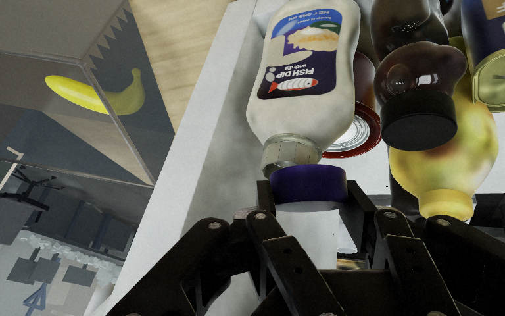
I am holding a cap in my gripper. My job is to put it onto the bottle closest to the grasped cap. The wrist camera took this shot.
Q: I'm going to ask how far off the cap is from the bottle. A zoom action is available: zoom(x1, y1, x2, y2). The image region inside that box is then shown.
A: zoom(190, 60, 400, 270)
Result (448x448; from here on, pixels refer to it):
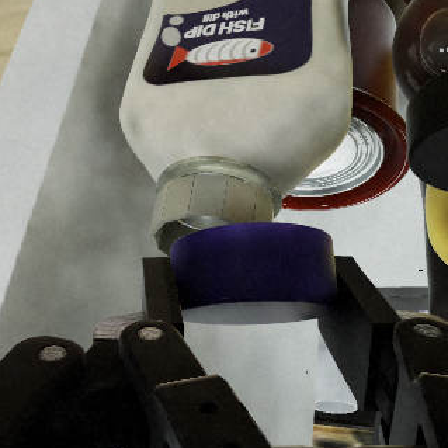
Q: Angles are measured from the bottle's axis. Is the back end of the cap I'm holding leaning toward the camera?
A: No.
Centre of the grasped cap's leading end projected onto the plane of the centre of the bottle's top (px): x=252, y=205
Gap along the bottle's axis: 12 mm
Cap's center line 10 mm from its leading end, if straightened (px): x=244, y=280
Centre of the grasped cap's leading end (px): x=248, y=244
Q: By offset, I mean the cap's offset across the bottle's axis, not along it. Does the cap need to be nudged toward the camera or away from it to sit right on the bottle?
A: Away from it
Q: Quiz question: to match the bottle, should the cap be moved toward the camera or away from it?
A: Away from it
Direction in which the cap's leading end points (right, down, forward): [-0.01, -0.95, 0.30]
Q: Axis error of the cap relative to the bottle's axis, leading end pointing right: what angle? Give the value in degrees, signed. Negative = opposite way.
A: -11
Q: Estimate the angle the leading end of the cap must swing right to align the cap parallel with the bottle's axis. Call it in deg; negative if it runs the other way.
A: 11
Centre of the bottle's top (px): x=209, y=246
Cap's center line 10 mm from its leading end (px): x=251, y=283
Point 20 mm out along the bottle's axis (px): x=199, y=308
